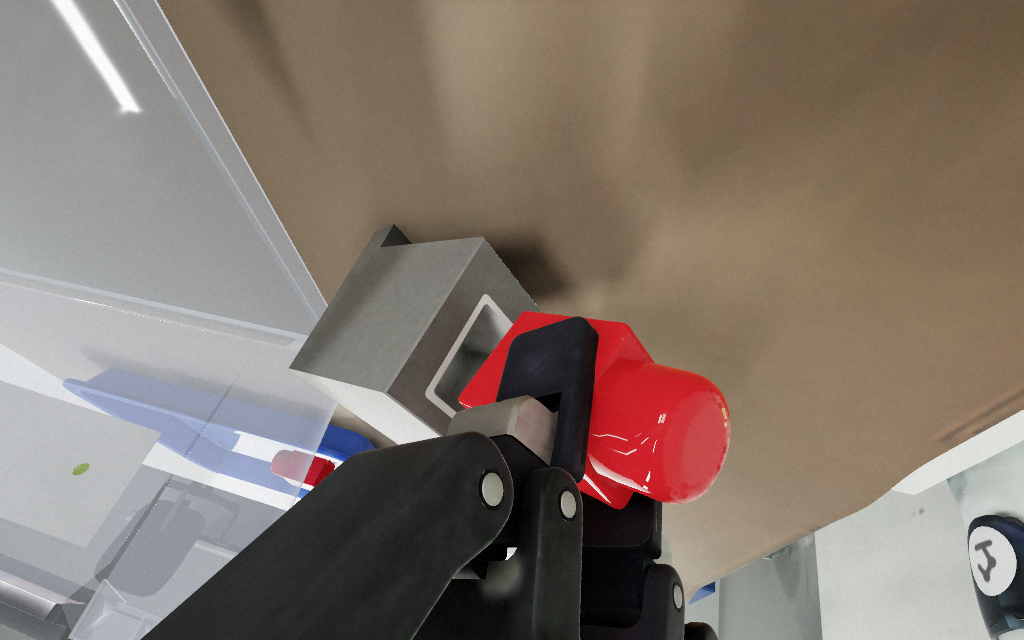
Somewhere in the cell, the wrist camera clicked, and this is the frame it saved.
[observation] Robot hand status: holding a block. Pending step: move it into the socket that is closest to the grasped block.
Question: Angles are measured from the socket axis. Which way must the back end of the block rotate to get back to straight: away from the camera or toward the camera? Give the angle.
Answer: Away from the camera, 10°
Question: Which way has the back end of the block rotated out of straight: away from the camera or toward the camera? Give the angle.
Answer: Toward the camera, 10°
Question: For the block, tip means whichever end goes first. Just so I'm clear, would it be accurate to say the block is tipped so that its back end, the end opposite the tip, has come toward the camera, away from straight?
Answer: Yes
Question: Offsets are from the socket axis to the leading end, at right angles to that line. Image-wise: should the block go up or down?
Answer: Up
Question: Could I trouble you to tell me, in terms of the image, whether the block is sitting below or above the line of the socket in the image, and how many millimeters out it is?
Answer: Below, 1.8 mm
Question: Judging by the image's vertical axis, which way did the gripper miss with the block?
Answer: Down
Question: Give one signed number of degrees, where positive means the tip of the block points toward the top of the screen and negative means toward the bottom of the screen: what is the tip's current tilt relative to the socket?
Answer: 5
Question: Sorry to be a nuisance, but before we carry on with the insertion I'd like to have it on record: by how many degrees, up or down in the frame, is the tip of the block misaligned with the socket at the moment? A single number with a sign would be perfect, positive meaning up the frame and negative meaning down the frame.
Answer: +5°
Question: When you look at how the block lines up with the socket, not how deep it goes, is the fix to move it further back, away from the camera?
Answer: Yes
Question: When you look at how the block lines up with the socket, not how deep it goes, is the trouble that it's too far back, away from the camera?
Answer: No
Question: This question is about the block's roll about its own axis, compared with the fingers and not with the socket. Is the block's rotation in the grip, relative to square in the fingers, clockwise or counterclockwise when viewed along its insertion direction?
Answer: Clockwise
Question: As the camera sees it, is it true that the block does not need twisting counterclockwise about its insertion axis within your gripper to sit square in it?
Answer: No
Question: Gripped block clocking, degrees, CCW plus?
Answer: -2°
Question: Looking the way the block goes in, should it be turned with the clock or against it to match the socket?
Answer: Against it
